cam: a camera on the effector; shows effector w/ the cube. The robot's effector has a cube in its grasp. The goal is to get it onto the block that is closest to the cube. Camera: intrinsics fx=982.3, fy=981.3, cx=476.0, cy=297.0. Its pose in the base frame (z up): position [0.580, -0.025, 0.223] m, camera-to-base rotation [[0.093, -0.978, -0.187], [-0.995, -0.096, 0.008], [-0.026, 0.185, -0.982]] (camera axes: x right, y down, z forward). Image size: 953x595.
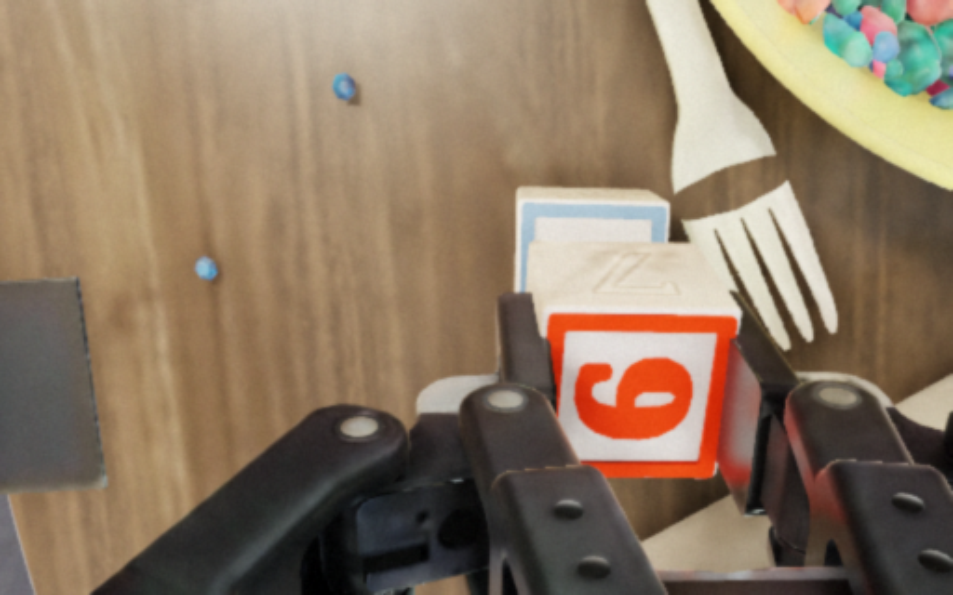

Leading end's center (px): (606, 317)
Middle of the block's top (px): (591, 276)
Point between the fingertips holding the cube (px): (613, 337)
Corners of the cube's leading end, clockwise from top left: (526, 238), (698, 241), (679, 391), (519, 389)
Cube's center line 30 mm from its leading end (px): (635, 399)
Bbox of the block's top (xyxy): [517, 202, 668, 348]
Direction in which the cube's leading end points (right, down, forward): [-0.03, -0.40, 0.92]
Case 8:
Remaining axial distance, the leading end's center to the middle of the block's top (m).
Hard to tell from nearly end-on: probably 0.0060 to 0.0270 m. A side view would help.
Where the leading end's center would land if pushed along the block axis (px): (597, 301)
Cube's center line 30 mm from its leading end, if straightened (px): (626, 358)
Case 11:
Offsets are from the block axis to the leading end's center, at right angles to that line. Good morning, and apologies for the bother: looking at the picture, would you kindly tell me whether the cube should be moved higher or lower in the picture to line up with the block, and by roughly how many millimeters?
Higher, by 4.9 mm
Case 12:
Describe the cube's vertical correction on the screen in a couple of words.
Move it up
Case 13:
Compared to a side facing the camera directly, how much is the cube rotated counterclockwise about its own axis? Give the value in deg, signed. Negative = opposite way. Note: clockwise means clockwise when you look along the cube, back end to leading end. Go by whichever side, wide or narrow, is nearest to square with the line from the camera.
-22
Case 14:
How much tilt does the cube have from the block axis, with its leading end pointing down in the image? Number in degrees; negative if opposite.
-13
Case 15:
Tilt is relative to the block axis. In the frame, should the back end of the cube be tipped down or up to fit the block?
up
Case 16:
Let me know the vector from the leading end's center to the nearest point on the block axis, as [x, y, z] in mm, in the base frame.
[4.8, 1.7, 0.0]
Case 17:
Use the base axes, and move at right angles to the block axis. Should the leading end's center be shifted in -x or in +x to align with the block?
+x
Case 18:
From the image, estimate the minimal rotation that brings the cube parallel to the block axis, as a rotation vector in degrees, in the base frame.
[-4, 12, 0]
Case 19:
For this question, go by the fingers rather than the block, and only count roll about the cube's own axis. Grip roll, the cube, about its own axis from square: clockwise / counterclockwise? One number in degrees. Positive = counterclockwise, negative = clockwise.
-2
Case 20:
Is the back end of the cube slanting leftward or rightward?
It slants rightward.
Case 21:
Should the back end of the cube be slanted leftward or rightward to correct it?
It should be slanted leftward.
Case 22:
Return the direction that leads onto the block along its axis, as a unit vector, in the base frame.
[0.00, 0.00, -1.00]
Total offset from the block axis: 0.0051 m
